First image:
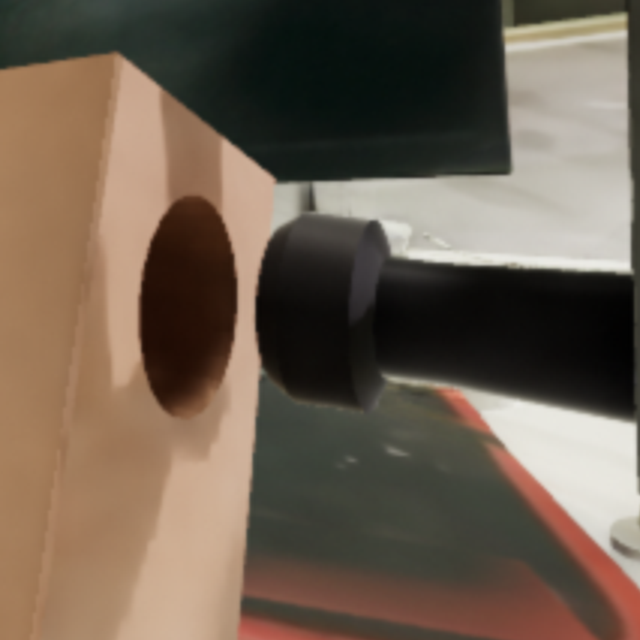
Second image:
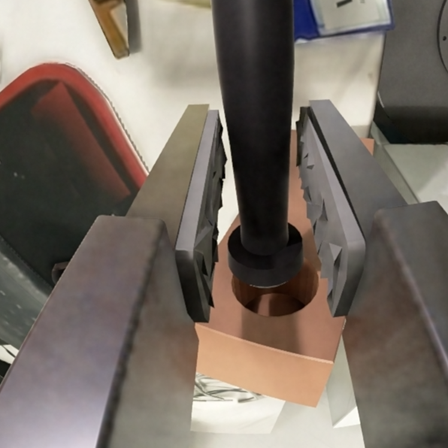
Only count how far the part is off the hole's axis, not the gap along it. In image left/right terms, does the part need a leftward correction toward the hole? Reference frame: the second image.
No

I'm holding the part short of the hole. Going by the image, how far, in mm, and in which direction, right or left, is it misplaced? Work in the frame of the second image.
2.3 mm, left

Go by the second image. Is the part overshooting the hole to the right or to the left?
left

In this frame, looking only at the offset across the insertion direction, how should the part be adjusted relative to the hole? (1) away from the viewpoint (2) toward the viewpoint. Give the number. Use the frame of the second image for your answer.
1
